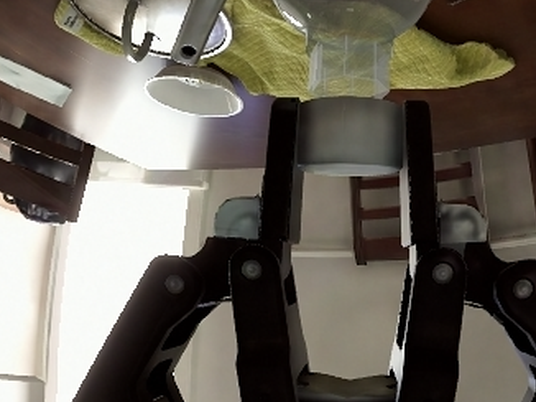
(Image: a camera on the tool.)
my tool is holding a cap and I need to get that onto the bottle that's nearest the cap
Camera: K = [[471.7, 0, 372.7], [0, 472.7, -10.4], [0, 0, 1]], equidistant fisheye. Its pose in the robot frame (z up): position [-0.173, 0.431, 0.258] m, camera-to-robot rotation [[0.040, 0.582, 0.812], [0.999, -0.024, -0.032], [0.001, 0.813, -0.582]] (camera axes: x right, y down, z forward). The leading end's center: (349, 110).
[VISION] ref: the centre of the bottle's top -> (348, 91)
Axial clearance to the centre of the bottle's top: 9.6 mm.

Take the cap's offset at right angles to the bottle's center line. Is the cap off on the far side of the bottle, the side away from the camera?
No

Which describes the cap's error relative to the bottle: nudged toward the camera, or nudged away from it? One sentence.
It's nudged toward the camera.

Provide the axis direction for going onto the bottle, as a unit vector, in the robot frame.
[0.00, 0.00, -1.00]

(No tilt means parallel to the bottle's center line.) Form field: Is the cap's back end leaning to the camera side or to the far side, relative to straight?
The back end leans 6° to the far side.

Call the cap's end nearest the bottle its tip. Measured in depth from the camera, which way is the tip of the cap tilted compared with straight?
Toward the camera

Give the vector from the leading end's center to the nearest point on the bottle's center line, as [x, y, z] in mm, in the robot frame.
[9.0, -1.1, 0.0]

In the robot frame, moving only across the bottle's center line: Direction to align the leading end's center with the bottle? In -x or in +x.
+x
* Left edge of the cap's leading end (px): (294, 109)
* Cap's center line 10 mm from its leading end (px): (348, 146)
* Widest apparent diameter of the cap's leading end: 109 px
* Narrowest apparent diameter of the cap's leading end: 27 px
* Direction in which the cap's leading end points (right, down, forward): [0.00, -0.87, 0.49]
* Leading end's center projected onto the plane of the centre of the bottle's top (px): (349, 79)
